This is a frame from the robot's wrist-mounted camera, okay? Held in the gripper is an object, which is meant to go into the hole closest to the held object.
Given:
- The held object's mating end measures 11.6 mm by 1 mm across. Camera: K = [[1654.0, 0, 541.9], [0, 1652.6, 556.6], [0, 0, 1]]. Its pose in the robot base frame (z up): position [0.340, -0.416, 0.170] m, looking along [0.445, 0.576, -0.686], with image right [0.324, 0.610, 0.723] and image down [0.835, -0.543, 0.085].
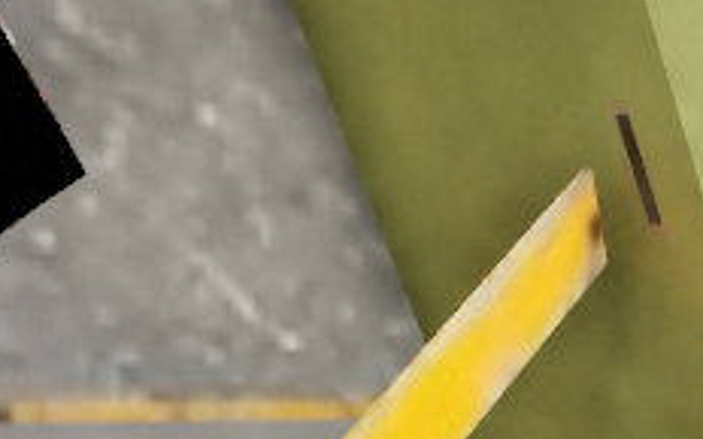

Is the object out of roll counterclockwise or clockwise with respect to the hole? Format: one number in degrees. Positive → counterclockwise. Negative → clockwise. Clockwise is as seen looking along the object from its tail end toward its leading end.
-14

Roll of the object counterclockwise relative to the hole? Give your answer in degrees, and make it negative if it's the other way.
-14

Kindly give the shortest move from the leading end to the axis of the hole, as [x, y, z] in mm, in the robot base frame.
[-3.4, 0.0, 5.0]

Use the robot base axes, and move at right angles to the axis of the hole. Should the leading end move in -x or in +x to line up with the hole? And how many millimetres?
-x, 3.4 mm

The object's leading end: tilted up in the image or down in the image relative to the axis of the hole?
Up

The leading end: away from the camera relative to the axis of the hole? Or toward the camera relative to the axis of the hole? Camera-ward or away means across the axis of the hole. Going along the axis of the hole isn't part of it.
Away

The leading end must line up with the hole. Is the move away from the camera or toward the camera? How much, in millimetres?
Toward, 5.9 mm

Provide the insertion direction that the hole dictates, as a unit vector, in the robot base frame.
[0.00, 1.00, 0.00]

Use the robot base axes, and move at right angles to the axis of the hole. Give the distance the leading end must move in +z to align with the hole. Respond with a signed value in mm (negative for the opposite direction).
5.0

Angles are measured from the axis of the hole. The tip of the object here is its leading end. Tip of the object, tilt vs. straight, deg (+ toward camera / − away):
-8°

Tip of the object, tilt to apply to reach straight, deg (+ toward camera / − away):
8°

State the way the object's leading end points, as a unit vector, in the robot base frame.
[-0.10, 0.98, -0.18]
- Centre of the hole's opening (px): (639, 170)
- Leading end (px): (596, 215)
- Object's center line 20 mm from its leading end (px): (512, 316)
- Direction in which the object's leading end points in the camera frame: [0.43, -0.63, 0.64]
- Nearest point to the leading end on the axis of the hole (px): (623, 181)
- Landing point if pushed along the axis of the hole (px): (612, 204)
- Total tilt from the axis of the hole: 12°
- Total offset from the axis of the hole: 6.1 mm
